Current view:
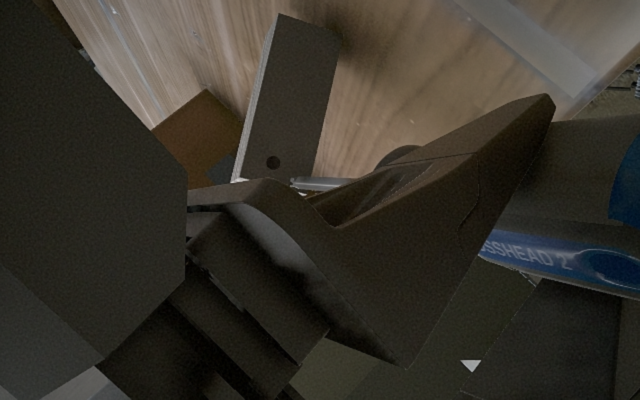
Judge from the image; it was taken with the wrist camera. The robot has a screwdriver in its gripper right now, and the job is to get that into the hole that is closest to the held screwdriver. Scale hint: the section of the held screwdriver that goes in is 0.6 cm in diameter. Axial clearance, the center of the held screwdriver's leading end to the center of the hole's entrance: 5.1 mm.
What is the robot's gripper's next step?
Swing the screwdriver's tail end 7° left and 5° up in the image, pivoting on its leading end. Move the screwdriver 8 mm left and 10 mm up in the image. Then slide it straight in.
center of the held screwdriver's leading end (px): [291, 181]
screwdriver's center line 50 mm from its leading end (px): [332, 185]
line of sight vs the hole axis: 12°
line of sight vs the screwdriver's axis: 19°
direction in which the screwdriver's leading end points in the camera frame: [-0.38, -0.05, 0.92]
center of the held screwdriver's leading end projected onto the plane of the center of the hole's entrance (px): [289, 182]
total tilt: 9°
